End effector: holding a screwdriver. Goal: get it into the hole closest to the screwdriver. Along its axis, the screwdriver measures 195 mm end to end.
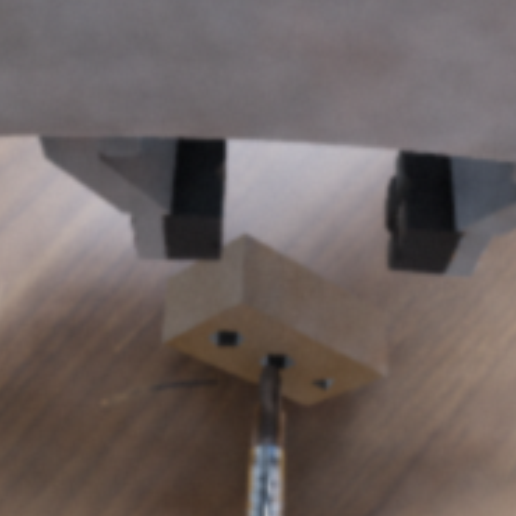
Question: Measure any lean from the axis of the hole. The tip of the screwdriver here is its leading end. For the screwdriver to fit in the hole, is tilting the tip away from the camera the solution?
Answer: No

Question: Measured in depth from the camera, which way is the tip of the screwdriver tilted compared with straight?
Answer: Away from the camera

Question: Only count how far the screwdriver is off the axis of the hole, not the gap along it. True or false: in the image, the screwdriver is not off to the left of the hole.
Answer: False
